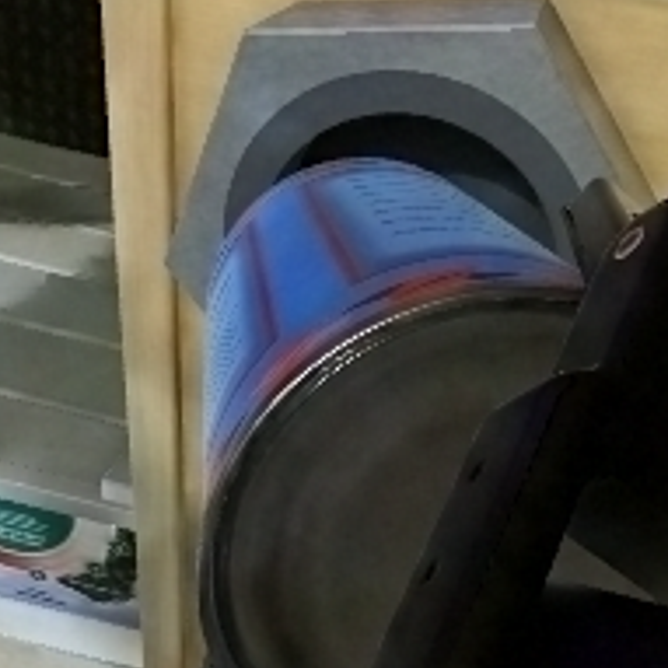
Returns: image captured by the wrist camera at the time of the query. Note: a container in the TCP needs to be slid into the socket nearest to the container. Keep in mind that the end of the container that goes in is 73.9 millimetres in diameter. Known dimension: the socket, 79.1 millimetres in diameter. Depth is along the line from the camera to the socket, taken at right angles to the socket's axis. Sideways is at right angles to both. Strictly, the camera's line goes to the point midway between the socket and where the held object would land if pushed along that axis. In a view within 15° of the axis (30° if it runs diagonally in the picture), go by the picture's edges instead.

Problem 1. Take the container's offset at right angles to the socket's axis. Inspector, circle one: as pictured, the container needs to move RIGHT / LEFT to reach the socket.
Right
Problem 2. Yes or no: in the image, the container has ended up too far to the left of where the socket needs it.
Yes
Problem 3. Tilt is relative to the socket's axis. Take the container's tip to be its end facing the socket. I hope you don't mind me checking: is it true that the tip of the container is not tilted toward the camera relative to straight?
Yes
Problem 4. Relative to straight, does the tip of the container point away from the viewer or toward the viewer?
away
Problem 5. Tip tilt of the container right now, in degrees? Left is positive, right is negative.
+16°
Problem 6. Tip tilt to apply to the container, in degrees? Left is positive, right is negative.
-16°
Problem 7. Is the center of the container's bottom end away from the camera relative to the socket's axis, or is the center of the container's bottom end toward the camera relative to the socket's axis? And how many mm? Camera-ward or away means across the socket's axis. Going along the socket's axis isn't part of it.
away, 3.5 mm
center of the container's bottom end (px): [366, 315]
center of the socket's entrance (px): [406, 267]
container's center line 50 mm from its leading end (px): [406, 392]
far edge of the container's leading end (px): [312, 449]
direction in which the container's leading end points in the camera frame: [-0.25, -0.39, 0.89]
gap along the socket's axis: 26.1 mm
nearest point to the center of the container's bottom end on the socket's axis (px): [384, 311]
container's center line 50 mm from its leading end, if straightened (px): [305, 430]
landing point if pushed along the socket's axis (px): [389, 272]
